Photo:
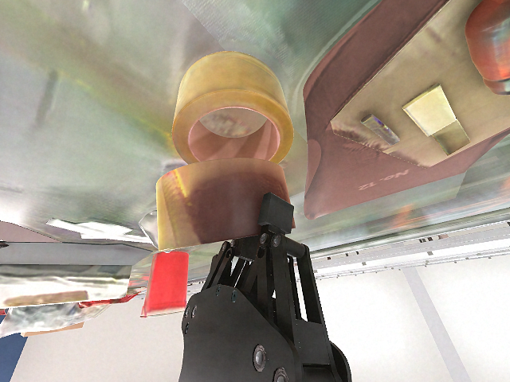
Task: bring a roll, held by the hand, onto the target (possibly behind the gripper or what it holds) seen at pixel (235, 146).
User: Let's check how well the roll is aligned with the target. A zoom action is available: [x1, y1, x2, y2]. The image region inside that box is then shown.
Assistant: [110, 10, 370, 270]
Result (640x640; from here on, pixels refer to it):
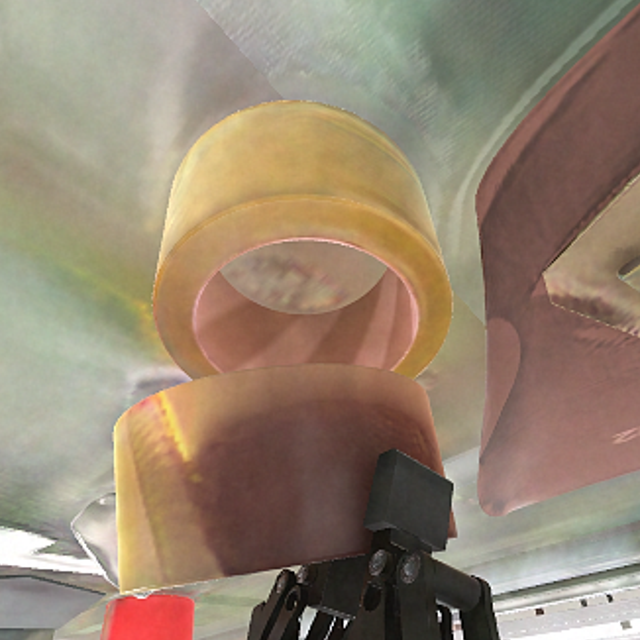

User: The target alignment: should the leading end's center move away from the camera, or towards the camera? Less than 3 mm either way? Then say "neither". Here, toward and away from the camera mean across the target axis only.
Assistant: Towards

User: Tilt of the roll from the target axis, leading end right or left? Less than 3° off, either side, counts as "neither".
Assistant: Left

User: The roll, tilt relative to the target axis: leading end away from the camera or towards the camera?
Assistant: Towards

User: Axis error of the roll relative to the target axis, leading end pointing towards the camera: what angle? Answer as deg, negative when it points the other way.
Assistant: 15.1

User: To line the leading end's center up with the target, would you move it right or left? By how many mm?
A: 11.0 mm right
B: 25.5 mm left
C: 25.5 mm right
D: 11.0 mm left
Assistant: A

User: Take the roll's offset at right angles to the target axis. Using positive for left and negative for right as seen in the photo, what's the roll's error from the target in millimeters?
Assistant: +11.0 mm

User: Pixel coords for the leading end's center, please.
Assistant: (281, 428)

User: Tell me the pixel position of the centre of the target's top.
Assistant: (309, 336)

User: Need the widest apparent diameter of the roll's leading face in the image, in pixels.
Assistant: 315 px

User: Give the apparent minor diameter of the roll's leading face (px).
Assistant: 96 px

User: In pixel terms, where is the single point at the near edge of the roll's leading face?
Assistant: (276, 364)

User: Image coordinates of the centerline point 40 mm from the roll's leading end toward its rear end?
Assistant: (297, 548)

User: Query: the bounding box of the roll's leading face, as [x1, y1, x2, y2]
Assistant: [113, 363, 426, 465]

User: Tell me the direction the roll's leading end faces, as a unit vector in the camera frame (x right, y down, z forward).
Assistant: [-0.16, -0.96, 0.23]

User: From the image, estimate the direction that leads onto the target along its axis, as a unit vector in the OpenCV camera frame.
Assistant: [-0.10, -0.87, 0.49]

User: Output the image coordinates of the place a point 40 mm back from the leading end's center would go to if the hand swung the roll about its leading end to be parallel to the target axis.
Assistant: (283, 543)
